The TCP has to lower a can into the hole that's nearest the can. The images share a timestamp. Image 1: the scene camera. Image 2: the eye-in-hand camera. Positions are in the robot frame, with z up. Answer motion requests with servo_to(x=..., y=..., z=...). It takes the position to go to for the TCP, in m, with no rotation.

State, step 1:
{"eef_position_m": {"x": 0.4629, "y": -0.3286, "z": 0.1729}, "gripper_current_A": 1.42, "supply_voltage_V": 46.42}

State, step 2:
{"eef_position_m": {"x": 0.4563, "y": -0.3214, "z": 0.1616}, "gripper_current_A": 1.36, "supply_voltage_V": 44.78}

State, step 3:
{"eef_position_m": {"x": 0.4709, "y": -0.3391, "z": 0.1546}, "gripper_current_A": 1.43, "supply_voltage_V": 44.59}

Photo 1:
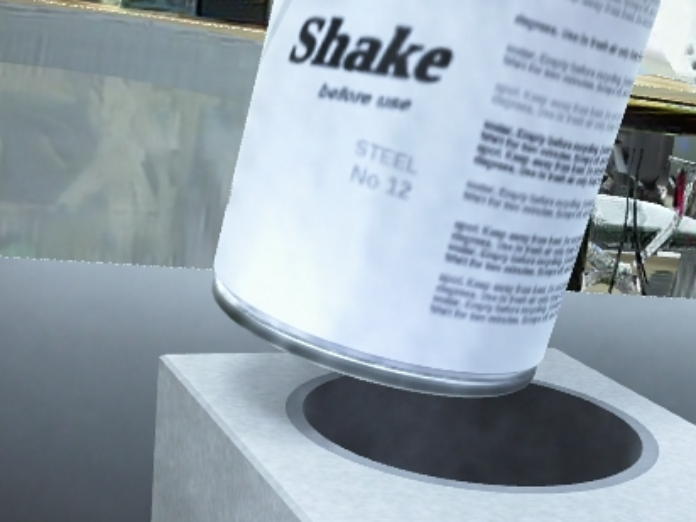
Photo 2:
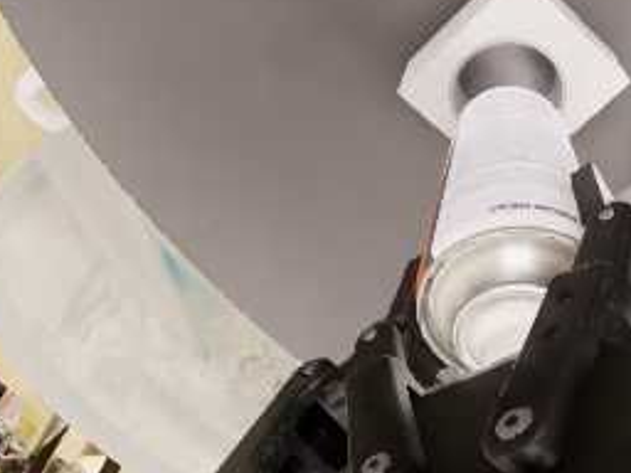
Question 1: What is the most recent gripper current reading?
1.43 A

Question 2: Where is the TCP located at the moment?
{"x": 0.4709, "y": -0.3391, "z": 0.1546}
